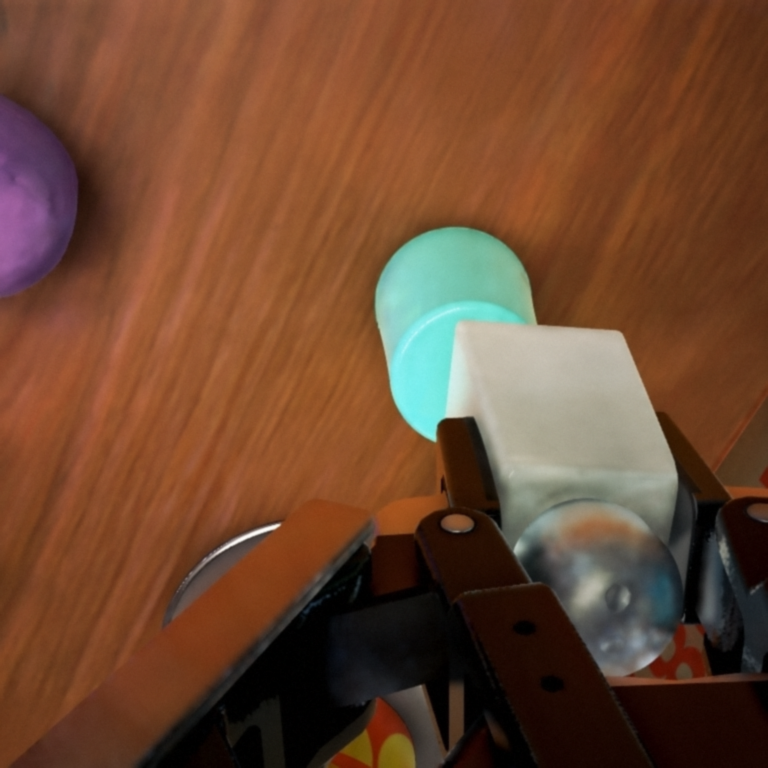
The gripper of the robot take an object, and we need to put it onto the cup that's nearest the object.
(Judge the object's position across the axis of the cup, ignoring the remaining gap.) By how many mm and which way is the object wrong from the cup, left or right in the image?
11.5 mm right
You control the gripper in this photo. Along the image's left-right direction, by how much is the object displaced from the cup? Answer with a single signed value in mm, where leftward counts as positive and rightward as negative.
-11.5 mm
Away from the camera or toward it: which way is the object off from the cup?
toward
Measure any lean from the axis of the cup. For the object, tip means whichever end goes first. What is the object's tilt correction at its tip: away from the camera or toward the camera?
The tip needs 4° away from the camera.
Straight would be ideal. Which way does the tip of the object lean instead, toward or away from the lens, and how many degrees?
Toward the lens, 4°
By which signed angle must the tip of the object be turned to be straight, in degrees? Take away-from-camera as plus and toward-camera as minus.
+4°
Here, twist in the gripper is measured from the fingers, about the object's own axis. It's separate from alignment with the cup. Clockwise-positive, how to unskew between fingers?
-6°
